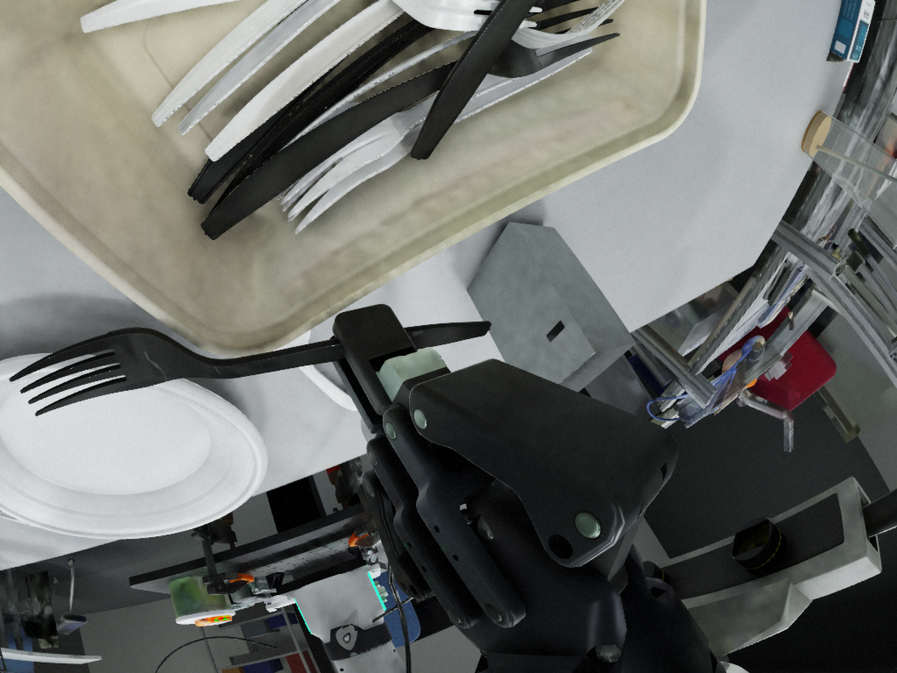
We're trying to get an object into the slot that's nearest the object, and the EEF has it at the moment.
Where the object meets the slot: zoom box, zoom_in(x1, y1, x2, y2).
zoom_in(420, 190, 620, 390)
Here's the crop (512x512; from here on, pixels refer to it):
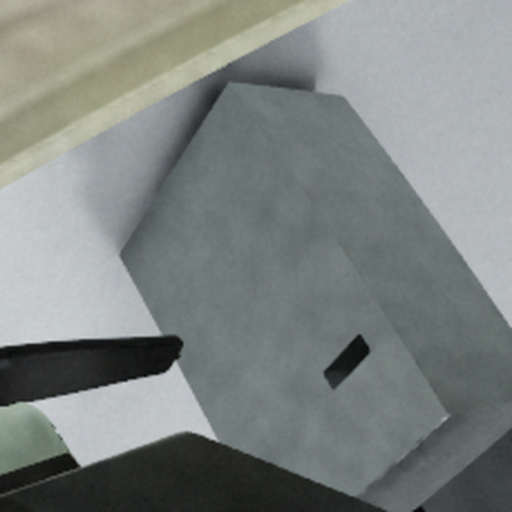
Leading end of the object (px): (177, 353)
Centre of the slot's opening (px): (346, 362)
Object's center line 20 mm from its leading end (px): (78, 369)
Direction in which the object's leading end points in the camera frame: [0.83, -0.14, 0.54]
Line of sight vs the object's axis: 51°
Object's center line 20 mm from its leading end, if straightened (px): (77, 364)
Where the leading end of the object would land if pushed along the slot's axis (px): (320, 337)

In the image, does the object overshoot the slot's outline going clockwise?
No.

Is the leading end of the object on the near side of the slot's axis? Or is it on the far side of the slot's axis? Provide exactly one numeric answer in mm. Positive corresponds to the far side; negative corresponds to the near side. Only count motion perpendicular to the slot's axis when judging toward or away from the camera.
+5.8

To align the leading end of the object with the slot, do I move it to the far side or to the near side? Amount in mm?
5.8 mm to the near side

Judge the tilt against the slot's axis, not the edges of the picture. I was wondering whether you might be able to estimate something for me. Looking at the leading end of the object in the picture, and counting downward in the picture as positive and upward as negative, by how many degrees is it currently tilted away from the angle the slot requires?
-2°

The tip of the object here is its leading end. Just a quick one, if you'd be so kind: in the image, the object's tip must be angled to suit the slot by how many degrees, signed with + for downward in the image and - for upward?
+2°
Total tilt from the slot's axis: 2°
